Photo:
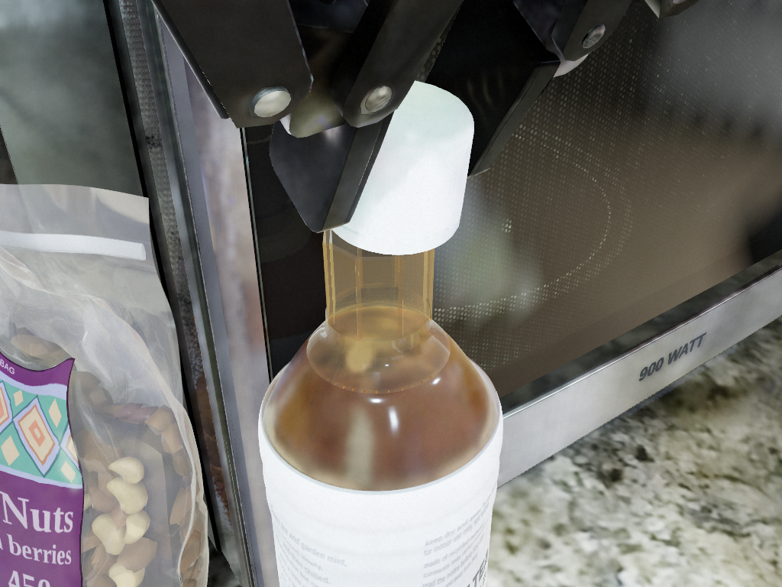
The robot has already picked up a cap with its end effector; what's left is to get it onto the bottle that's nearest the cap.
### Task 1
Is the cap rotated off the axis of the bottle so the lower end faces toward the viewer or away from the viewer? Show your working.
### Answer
Lower end at (392, 211)
20 mm back along its center line: (398, 129)
If it were straight, that would be at (391, 124)
The difference has a component of 4.5 px toward the viewer
At about 1.87 px/mm, that's 4.5 / 1.87 = 2.4 mm
Its top leans asin(2.4 / 20) = 7° that way, so its lower end points away from the viewer
Final answer: Away
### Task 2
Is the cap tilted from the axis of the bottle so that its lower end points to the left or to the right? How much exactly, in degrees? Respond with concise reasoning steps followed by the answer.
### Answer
Lower end at (392, 211)
20 mm back along its center line: (398, 129)
If it were straight, that would be at (391, 124)
The difference has a component of 6.2 px to the right
At about 4.95 px/mm, that's 6.2 / 4.95 = 1.3 mm
Its top leans asin(1.3 / 20) = 4° that way, so its lower end points to the left
Final answer: 4° left
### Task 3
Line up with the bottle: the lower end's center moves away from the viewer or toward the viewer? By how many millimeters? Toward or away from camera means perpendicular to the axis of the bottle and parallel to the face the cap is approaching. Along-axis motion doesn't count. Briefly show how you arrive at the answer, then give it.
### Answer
Lower end at (392, 211), bottle at (378, 231)
Gap along the axis ≈ 3.9 mm
Pushed straight on, it lands at (392, 227)
Its miss has a component of 4.0 px away from the viewer
Scale that way ≈ 2.23 px/mm
Offset = 4.0 / 2.23 = 1.8 mm
Final answer: 1.8 mm toward
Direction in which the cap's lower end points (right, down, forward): [-0.06, 0.75, 0.66]
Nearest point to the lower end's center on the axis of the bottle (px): (377, 215)
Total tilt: 8°
